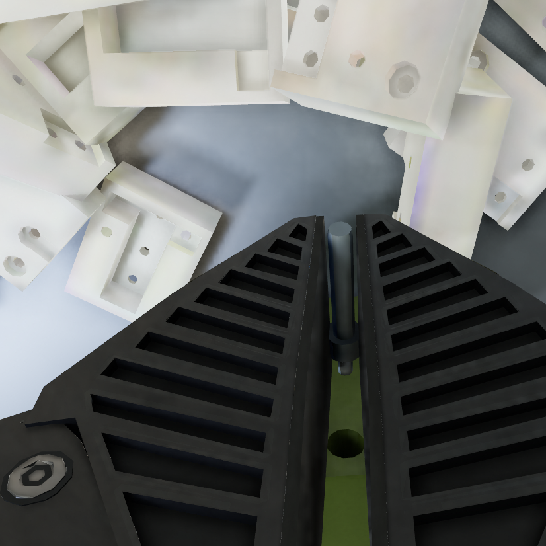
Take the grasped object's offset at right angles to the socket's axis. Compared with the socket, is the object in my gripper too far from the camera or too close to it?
It's too close to the camera.

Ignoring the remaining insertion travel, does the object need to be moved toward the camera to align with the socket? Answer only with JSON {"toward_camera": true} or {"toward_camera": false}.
{"toward_camera": false}

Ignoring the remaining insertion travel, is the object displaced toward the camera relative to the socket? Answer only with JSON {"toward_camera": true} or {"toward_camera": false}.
{"toward_camera": true}

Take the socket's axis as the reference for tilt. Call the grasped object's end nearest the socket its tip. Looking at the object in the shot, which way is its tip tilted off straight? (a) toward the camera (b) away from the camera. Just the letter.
b

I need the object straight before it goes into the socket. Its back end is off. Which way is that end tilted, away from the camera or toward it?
Toward the camera.

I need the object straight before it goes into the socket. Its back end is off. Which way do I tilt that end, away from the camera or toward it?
Away from the camera.
